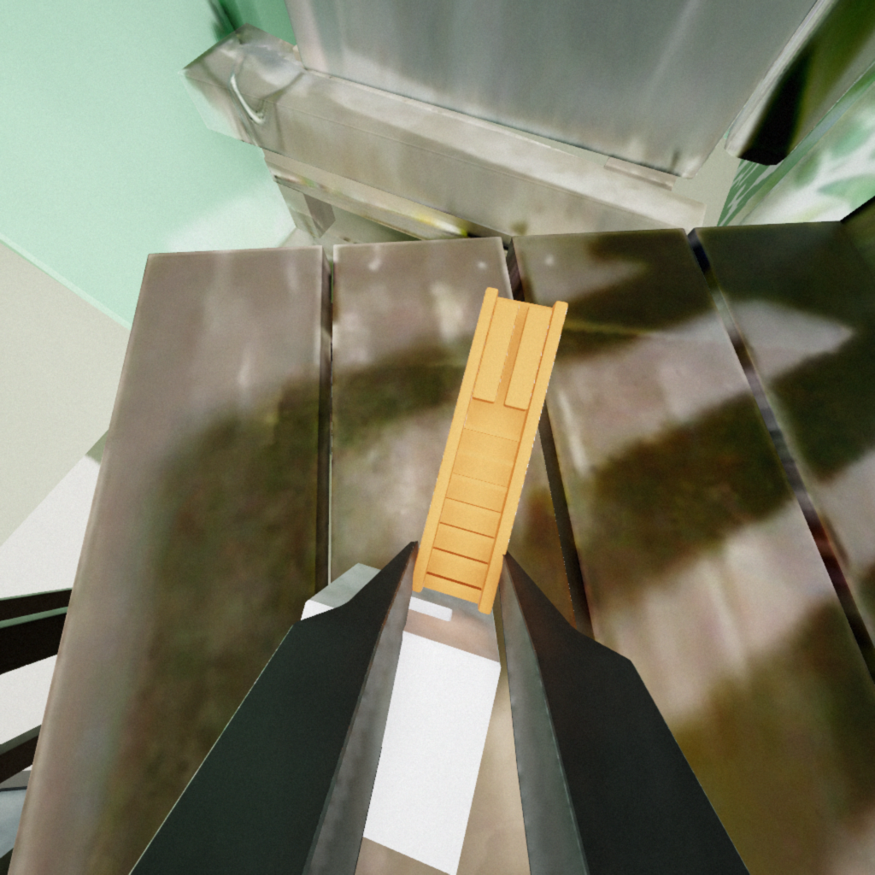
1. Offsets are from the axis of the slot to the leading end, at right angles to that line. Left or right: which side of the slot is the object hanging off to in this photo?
right
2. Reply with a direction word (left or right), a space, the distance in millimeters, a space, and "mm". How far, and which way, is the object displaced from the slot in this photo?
right 8.4 mm
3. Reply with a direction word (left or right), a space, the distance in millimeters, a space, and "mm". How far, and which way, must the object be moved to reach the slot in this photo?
left 8.4 mm
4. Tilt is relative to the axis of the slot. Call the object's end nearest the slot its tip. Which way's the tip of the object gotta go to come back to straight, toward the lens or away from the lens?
Toward
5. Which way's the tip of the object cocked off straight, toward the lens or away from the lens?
Away
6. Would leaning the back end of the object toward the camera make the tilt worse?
Yes
